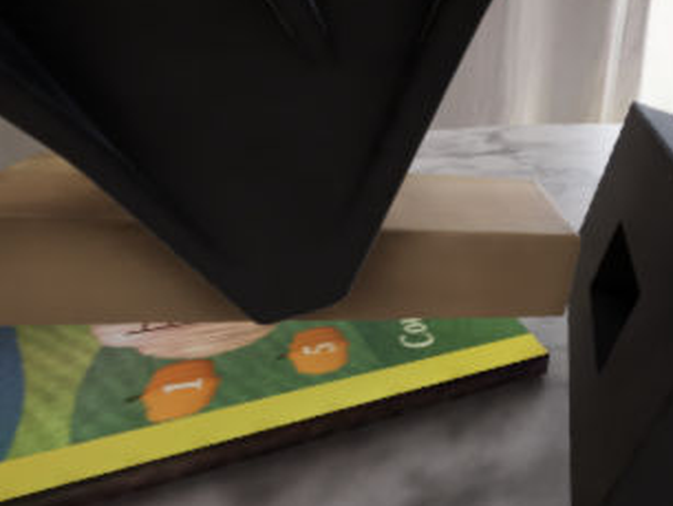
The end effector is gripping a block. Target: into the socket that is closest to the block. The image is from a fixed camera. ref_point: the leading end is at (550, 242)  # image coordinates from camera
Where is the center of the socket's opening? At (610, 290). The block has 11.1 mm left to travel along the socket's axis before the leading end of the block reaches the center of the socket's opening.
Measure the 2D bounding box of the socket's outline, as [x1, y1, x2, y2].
[589, 218, 640, 378]

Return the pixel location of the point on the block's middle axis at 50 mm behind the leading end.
(220, 234)

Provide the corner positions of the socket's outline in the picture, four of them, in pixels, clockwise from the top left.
(620, 218), (640, 293), (597, 378), (589, 287)

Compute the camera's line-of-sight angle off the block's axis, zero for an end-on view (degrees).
70°

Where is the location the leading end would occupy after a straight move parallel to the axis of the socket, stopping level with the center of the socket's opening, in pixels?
(612, 262)

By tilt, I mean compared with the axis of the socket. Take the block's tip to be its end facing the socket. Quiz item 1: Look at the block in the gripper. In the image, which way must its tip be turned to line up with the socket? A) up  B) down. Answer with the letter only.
B

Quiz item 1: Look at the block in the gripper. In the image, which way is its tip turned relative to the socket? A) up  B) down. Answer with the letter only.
A

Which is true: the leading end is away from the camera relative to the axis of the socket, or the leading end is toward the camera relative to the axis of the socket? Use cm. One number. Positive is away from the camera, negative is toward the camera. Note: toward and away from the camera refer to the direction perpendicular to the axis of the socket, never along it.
+0.4

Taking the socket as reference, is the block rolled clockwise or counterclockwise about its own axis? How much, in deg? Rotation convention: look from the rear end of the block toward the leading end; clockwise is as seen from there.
Counterclockwise, 2°

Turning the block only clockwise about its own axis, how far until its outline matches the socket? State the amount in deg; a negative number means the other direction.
+2

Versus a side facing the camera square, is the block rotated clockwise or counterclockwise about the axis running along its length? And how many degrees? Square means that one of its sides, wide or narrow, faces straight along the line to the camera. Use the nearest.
Clockwise, 26°

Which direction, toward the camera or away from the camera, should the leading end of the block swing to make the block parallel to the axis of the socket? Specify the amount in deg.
Toward, 13°

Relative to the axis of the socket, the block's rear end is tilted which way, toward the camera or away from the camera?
Toward
